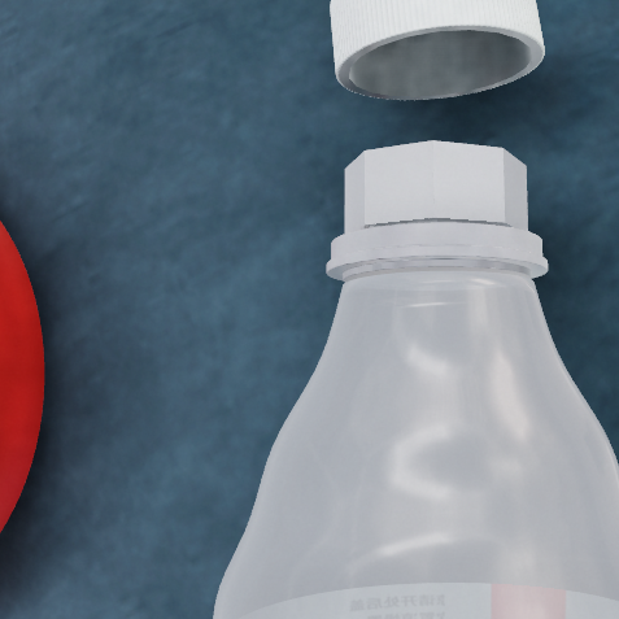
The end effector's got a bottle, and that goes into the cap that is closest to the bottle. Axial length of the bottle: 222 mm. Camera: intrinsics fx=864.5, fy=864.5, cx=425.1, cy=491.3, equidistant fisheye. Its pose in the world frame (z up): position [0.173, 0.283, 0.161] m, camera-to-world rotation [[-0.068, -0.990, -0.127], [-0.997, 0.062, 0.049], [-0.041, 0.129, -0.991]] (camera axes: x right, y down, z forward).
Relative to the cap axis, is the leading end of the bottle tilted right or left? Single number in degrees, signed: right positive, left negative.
5.9
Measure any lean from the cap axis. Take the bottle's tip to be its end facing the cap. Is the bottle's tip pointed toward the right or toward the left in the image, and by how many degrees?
Toward the right, 5.9°
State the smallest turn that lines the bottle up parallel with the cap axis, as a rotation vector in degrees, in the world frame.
[0, -1, 6]
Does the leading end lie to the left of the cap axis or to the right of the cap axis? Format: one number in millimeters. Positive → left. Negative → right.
2.7
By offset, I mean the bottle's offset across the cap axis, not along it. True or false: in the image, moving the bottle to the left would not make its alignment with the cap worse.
False
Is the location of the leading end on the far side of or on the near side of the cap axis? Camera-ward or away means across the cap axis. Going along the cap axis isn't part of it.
near side
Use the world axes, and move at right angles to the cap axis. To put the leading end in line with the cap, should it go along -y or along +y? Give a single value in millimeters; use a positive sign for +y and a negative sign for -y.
-2.7
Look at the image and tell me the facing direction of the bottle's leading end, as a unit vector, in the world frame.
[1.00, -0.05, -0.01]
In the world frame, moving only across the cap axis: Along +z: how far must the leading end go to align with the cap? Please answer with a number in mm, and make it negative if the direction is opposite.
-1.9
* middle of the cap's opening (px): (440, 66)
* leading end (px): (435, 165)
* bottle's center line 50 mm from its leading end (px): (439, 505)
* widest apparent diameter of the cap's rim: 184 px
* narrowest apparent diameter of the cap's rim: 62 px
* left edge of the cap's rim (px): (349, 78)
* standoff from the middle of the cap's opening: 16.3 mm
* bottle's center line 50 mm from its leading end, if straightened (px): (474, 502)
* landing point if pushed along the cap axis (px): (422, 63)
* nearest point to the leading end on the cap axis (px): (453, 166)
